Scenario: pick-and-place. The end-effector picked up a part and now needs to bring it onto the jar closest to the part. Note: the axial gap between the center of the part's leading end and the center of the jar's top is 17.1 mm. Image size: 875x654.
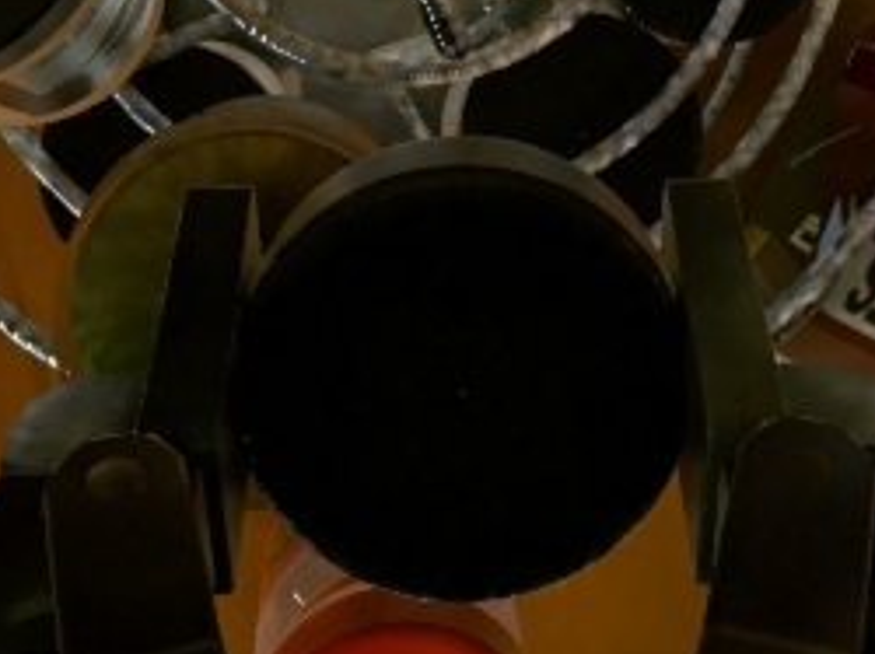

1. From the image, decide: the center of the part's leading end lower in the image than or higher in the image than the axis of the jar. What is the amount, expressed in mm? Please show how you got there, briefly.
Leading end at x=462, y=345, jar at x=250, y=302
Gap along the axis ≈ 17.1 mm
Pushed straight on, it lands at x=450, y=319
Its miss has a component of 19.4 px toward the bottom of the picture
Scale that way ≈ 8.89 px/mm
Offset = 19.4 / 8.89 = 2.2 mm
Answer: 2.2 mm lower

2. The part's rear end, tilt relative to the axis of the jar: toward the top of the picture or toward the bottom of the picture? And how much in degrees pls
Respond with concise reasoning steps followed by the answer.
Leading end at x=462, y=345
10 mm back along its center line: x=462, y=382
If it were straight, that would be at x=470, y=363
The difference has a component of 19.6 px toward the bottom of the picture
At about 10.27 px/mm, that's 19.6 / 10.27 = 1.9 mm
Its rear end leans asin(1.9 / 10) = 11° that way, so its leading end points toward the top of the picture
Answer: 11° down

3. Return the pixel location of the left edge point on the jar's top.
x=79, y=305

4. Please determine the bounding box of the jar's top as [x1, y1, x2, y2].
[84, 138, 414, 467]
